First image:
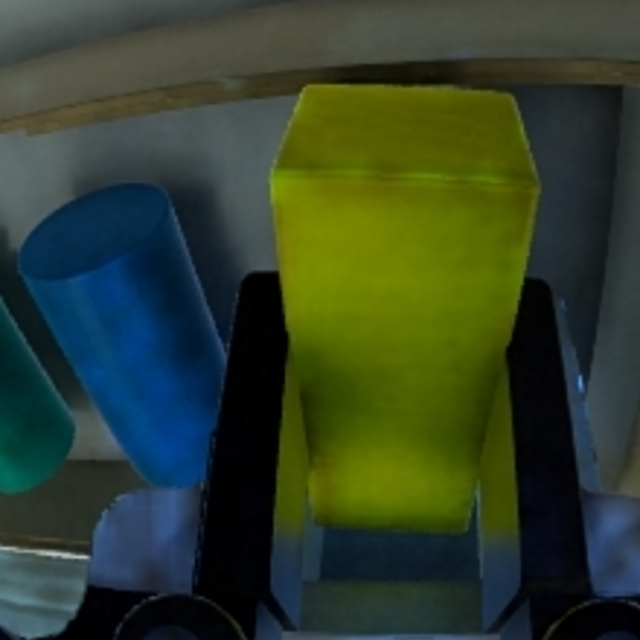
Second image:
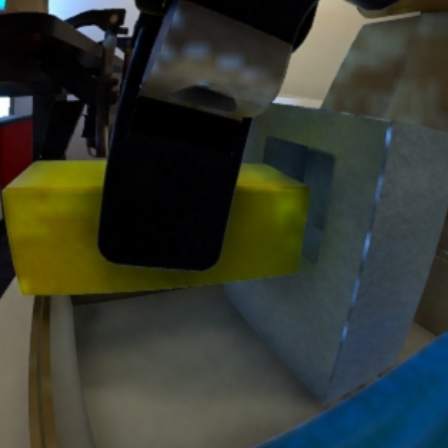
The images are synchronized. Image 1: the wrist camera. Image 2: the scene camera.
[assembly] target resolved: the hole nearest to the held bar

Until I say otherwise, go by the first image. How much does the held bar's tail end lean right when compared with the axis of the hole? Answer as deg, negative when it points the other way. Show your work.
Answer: Leading end at [392, 476]
50 mm back along its center line: [404, 209]
If it were straight, that would be at [351, 207]
The difference has a component of 51.8 px right
At about 9.43 px/mm, that's 51.8 / 9.43 = 5.5 mm
Its tail end leans asin(5.5 / 50) = 6° that way, so its leading end points left
=> +6

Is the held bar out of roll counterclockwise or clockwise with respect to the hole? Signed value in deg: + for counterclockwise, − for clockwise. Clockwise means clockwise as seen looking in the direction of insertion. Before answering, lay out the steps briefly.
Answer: Across its leading end, its midline runs from [319, 473] to [465, 479]
Matched to the hole, that would run from [319, 473] to [465, 479]
So it's rolled about 0°
=> 0

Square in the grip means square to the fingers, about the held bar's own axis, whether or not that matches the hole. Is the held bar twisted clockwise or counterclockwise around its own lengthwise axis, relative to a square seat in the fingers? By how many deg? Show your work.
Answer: Across its leading end, its midline runs from [319, 473] to [465, 479]
Square in the fingers, that would run from [318, 474] to [465, 478]
So it's rolled about 2° clockwise
=> 2° clockwise

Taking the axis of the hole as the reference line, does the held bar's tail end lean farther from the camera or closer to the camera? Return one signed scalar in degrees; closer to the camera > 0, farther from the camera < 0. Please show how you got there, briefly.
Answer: If it were straight, the held bar would be seen about 35° from end-on
It's seen about 34° from end-on
Its tail end leans 35 - 34 = 1° closer to the camera, so its leading end points farther from the camera
=> +1

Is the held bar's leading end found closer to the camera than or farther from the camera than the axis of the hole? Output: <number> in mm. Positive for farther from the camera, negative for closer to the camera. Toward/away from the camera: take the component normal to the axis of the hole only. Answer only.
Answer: +5.1

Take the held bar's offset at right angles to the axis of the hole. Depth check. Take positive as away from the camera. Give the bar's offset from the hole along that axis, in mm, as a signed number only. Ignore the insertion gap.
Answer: +5.1
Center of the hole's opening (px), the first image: [392, 508]
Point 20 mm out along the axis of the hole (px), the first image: [379, 430]
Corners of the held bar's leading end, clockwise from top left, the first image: [325, 422], [463, 428], [466, 536], [312, 529]
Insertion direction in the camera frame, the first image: [0.10, 0.68, 0.73]
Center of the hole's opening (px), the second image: [289, 194]
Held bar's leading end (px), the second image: [281, 214]
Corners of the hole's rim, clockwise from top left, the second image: [266, 134], [335, 154], [316, 266], [256, 222]
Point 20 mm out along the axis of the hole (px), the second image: [212, 199]
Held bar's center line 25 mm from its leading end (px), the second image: [180, 218]
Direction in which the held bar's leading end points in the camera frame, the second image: [0.86, -0.01, 0.51]
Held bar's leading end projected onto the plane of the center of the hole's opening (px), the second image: [286, 214]
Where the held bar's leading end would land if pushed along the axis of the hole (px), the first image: [392, 481]

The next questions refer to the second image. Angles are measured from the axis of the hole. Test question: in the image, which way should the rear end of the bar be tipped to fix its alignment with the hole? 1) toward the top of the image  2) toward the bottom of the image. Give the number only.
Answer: 2

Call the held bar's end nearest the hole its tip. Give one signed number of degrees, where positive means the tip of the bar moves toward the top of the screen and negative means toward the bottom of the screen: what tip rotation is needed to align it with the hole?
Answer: 3

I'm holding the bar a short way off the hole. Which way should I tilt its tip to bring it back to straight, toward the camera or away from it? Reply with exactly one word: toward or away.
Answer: away

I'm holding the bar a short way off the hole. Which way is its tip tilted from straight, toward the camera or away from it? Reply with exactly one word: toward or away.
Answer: toward
